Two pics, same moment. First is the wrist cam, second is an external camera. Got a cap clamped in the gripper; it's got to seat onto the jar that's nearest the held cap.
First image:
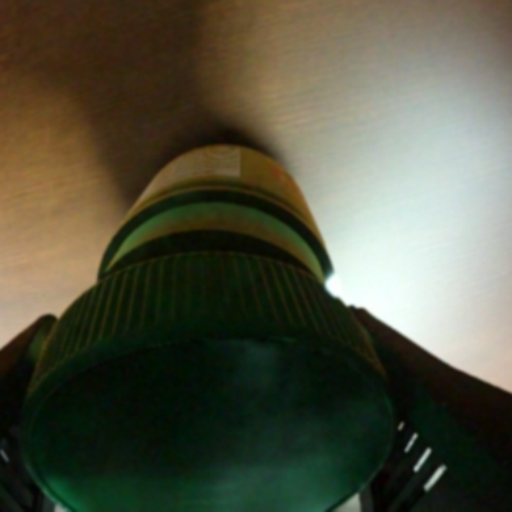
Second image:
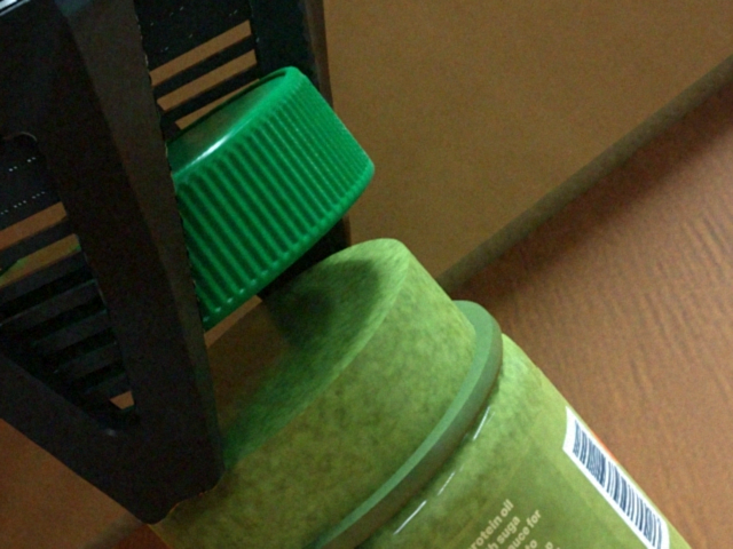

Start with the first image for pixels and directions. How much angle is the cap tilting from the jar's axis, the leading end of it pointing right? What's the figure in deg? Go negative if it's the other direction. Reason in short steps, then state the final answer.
Leading end at (206, 397)
20 mm back along its center line: (211, 476)
If it were straight, that would be at (195, 475)
The difference has a component of 16.1 px right
At about 5.96 px/mm, that's 16.1 / 5.96 = 2.7 mm
Its tail end leans asin(2.7 / 20) = 8° that way, so its leading end points left
Final answer: -8
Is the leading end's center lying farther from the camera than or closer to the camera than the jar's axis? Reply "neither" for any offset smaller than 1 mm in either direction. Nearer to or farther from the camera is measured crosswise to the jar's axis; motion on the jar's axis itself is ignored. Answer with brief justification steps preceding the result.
The first image: leading end at (206, 397), jar at (210, 348)
The second image: leading end at (201, 293), jar at (260, 366)
Let g be the gap along the axis, d the offset away from the first image's camera, and s the offset to the right in the first image
s ≈ 0.3 mm
In the first image it looks 10.2 mm out along the axis: 0.63 g + 0.78 d = 10.2
In the second image it looks 14.6 mm out along the axis: 0.96 g - 0.18 d + 0.24 s = 14.6
Solving: g = 15.3 mm, d = 0.7 mm
Final answer: neither
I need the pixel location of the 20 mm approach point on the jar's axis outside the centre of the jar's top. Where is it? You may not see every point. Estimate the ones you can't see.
(202, 410)
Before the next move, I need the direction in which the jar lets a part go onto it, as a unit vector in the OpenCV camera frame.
[0.10, -0.31, 0.95]
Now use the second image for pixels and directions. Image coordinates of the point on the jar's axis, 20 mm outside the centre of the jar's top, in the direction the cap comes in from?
(178, 275)
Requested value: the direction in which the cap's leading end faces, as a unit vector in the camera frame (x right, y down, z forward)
[0.59, 0.79, 0.19]
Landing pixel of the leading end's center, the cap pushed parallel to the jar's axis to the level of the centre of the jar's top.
(264, 363)
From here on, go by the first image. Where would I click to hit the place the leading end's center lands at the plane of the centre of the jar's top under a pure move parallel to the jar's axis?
(211, 351)
